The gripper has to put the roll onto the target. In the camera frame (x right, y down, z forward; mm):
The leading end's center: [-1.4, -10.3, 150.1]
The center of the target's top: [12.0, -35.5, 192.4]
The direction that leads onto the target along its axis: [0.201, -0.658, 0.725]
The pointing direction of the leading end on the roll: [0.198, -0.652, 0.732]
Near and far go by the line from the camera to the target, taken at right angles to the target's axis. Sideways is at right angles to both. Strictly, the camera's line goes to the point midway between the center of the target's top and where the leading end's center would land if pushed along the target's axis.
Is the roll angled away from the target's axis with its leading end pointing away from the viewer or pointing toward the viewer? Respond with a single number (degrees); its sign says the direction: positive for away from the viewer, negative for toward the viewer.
1
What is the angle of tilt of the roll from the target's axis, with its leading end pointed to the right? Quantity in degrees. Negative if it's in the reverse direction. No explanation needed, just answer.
0
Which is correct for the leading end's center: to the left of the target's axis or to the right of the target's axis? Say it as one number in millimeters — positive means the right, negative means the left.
-5.6
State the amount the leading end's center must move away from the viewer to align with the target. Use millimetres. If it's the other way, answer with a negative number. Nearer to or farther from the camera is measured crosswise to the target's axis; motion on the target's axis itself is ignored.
8.7
